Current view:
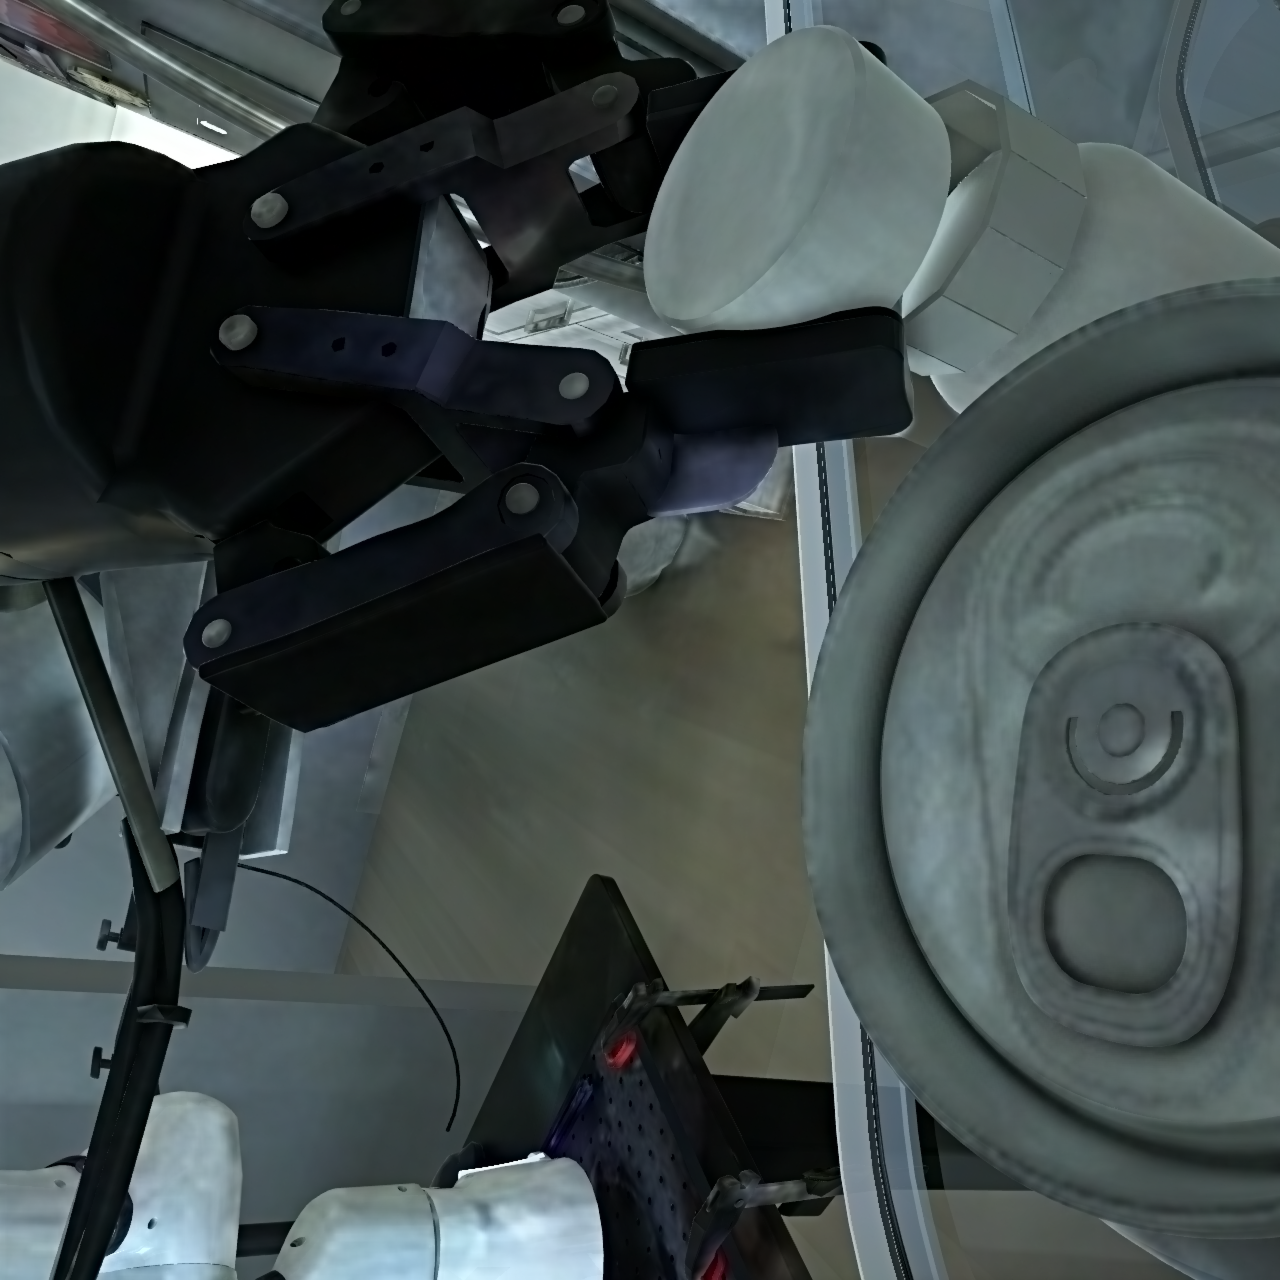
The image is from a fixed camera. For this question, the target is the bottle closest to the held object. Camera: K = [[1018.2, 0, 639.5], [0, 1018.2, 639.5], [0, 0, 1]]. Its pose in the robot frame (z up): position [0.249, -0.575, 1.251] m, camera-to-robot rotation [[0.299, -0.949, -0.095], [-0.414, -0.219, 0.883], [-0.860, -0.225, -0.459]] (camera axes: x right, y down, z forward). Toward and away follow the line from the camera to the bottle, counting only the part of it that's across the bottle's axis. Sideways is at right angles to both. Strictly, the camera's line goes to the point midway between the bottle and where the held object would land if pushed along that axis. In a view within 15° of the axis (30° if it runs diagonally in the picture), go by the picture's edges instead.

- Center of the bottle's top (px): (905, 215)
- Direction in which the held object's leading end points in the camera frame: [0.78, 0.26, 0.57]

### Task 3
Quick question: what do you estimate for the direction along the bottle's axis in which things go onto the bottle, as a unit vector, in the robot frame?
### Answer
[0.00, 0.00, -1.00]

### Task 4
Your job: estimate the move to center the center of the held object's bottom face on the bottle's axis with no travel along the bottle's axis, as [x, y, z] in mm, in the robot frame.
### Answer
[5.9, -7.2, 0.0]
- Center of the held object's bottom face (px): (827, 242)
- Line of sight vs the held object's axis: 56 deg

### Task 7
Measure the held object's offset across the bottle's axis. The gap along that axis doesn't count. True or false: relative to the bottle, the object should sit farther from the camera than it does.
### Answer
False

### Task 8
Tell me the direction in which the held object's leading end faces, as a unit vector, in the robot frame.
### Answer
[-0.07, 0.13, -0.99]
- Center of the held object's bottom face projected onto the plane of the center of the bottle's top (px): (862, 260)

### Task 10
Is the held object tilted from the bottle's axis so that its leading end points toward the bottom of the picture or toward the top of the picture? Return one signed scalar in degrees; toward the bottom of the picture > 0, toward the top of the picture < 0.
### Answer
6

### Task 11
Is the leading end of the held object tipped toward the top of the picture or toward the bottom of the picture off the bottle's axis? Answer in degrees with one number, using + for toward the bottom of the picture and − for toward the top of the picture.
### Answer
6

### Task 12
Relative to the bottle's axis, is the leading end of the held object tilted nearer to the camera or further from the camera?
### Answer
Further

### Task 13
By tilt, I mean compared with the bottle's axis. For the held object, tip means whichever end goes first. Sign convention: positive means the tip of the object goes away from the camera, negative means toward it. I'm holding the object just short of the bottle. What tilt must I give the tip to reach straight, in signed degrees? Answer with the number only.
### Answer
-5
